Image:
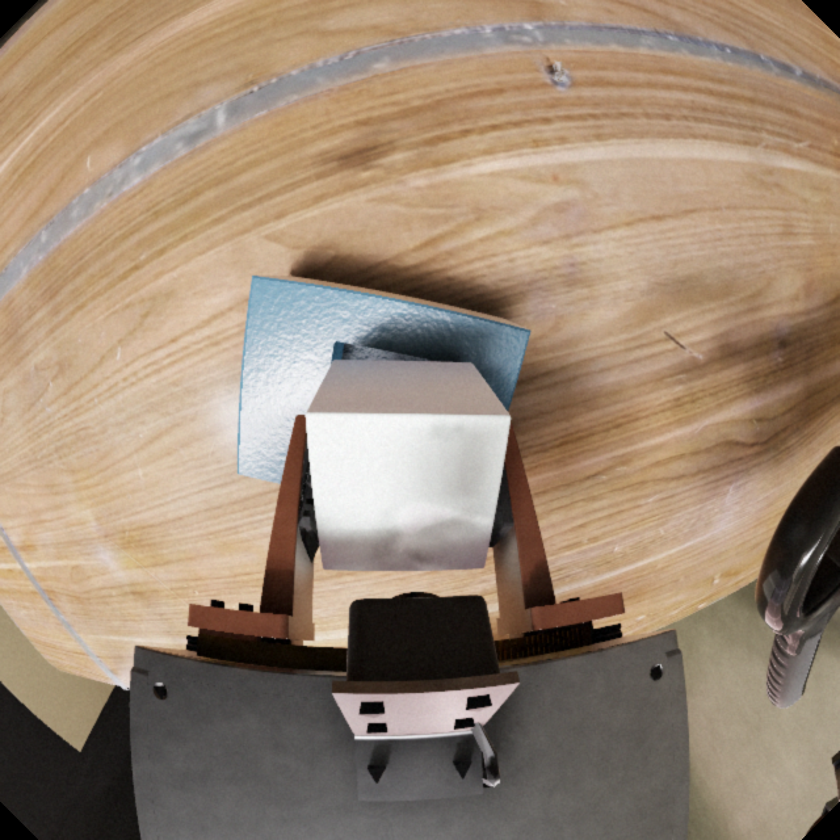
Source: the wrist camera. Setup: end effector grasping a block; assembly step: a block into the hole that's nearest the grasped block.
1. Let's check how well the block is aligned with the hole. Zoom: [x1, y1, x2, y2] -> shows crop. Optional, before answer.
[220, 290, 570, 640]
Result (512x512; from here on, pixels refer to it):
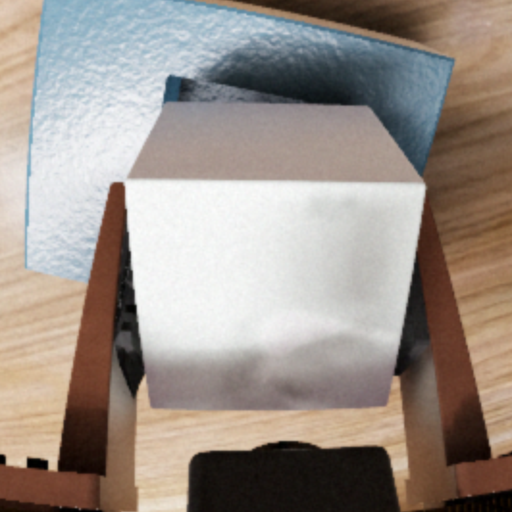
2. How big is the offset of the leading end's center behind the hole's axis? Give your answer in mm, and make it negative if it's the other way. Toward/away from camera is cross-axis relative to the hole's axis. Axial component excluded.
-1.4
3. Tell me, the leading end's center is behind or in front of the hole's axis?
in front
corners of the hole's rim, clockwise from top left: (167, 74), (369, 115), (320, 296), (140, 262)
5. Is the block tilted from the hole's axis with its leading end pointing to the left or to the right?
left
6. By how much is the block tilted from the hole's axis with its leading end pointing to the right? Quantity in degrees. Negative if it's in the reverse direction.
-3
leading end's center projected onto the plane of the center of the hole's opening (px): (265, 189)
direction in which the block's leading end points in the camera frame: [-0.07, -0.40, 0.91]
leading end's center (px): (265, 200)
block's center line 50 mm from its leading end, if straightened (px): (259, 296)
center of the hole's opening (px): (248, 192)
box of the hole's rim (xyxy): [140, 74, 369, 296]
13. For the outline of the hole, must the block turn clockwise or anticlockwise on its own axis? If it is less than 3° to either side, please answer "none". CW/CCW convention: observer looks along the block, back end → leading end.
clockwise
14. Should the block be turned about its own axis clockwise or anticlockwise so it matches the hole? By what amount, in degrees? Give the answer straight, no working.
clockwise, 10°
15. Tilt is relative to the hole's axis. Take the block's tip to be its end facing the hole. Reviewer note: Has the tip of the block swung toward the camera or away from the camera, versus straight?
The tip has swung 3° toward the camera.
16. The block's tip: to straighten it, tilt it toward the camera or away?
Away, by 3°.
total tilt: 4°
